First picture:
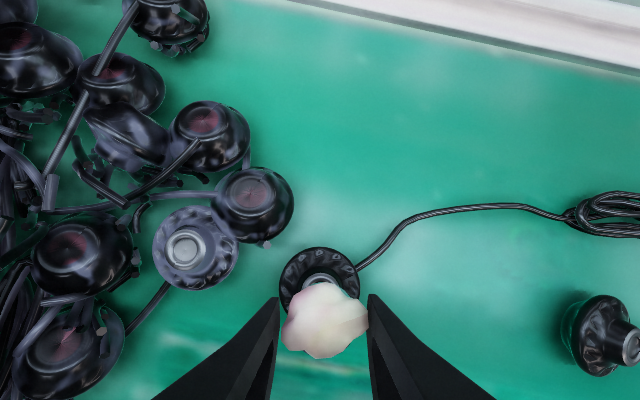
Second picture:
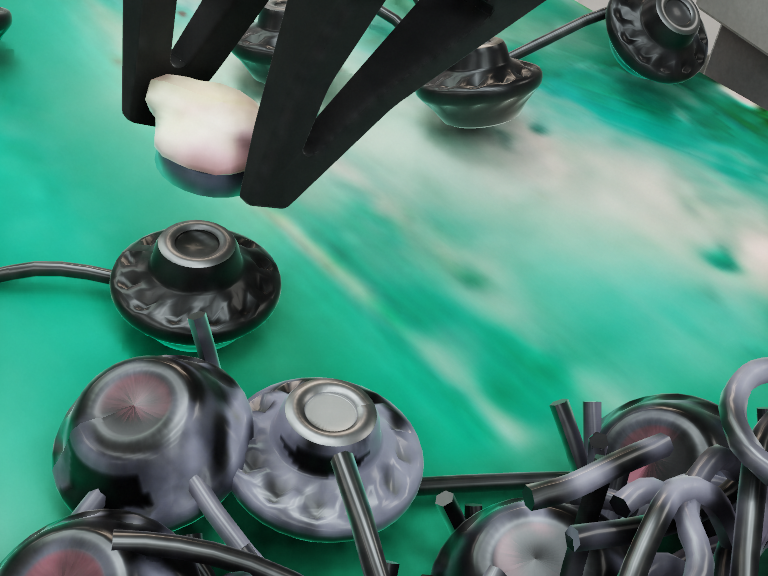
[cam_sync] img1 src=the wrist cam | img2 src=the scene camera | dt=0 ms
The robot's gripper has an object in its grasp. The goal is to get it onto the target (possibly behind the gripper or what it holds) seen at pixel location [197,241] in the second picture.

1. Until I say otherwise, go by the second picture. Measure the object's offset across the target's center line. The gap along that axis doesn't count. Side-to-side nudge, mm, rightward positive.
-2.9 mm
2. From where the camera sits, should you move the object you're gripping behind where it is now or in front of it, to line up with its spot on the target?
In front
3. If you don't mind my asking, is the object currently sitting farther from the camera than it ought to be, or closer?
farther
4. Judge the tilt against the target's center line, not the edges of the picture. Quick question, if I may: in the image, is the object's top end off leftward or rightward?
It is off 5.5° rightward.
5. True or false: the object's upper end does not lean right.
false
